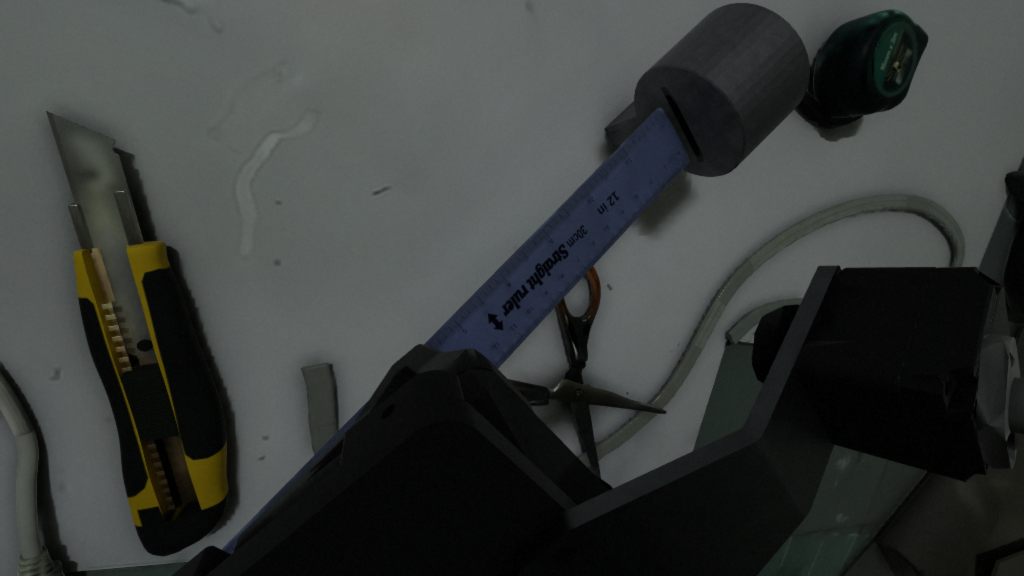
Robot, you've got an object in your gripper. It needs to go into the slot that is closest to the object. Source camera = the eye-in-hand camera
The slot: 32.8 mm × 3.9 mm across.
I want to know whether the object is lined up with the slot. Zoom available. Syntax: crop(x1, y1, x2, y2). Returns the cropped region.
crop(520, 40, 780, 300)
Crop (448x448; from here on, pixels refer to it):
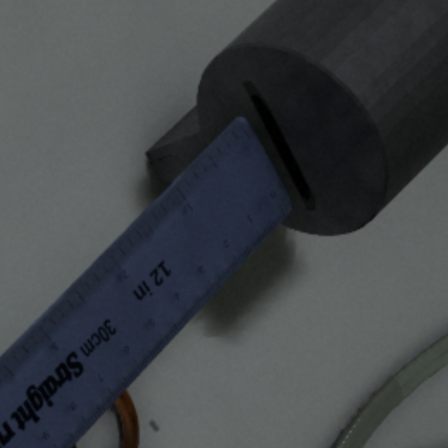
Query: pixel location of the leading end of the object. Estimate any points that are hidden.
(269, 161)
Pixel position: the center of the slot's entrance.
(282, 148)
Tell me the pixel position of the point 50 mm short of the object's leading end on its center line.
(149, 286)
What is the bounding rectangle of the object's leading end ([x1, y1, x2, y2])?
[241, 115, 293, 205]
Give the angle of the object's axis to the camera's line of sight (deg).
51°
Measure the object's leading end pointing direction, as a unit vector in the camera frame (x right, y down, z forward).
[0.68, -0.71, 0.19]
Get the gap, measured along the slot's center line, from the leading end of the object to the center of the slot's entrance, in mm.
4.3 mm
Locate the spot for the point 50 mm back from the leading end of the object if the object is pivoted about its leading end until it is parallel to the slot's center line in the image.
(139, 286)
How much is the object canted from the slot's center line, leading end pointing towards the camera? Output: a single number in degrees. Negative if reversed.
-5
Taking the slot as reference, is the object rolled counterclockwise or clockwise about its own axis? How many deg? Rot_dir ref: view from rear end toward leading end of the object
counterclockwise, 1°
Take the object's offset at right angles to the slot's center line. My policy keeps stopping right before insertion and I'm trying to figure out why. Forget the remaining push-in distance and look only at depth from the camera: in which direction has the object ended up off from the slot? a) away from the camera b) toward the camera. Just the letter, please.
a
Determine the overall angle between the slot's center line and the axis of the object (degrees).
5°
